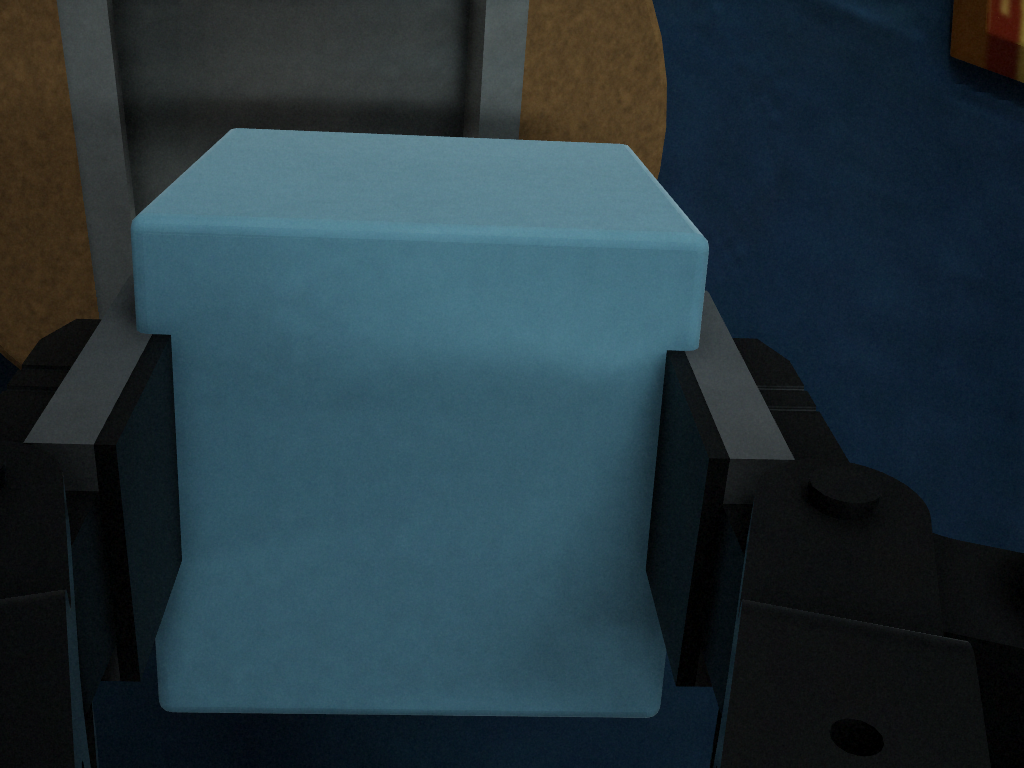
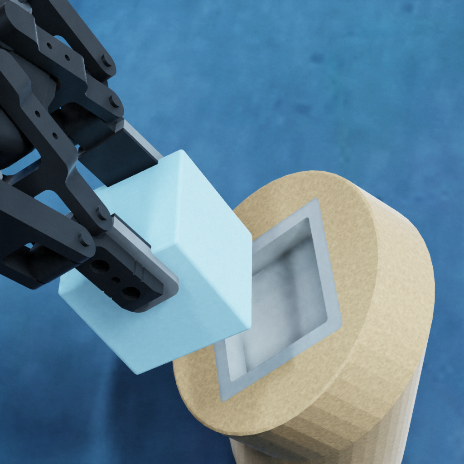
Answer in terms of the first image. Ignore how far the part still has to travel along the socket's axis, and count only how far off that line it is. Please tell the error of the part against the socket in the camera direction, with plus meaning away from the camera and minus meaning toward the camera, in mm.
+12.1 mm
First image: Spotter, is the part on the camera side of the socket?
No
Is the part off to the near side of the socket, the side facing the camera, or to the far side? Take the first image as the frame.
far
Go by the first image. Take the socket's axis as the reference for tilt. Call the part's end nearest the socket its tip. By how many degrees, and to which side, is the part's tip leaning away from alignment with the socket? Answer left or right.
7 degrees, right
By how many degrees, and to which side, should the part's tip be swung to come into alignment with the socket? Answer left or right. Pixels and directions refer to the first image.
7 degrees, left
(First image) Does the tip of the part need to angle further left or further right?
Further left
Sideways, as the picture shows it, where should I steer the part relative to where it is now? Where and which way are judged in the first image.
Further left
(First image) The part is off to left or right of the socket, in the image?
Right
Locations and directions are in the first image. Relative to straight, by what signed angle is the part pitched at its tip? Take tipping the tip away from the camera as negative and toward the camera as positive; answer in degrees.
-16°
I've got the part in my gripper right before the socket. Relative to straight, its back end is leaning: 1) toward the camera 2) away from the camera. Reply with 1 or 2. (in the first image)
1
